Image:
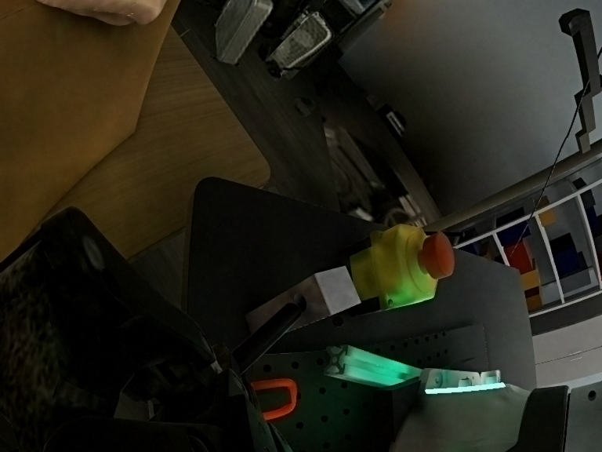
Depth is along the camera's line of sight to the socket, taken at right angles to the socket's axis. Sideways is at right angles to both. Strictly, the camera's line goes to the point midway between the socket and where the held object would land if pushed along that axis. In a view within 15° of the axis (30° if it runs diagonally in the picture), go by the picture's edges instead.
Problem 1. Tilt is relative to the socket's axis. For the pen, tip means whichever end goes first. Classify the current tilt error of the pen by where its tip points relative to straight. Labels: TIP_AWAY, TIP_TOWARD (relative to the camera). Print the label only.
TIP_AWAY

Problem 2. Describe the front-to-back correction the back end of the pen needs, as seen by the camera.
Leaning away from the camera

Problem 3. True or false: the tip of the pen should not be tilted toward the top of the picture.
True

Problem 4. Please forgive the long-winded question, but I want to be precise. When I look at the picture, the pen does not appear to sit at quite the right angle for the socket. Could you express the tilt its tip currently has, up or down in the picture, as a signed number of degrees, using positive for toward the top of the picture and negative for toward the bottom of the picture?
+21°

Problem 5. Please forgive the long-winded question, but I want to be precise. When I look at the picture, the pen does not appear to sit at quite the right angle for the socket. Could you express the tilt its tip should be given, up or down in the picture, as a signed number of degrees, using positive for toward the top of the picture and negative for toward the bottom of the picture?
-21°

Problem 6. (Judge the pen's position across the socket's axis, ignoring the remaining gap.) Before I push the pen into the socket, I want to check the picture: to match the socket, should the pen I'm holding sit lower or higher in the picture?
higher

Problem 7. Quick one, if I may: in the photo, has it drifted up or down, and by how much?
Down, 2.5 mm

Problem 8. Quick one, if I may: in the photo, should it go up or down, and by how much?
Up, 2.5 mm
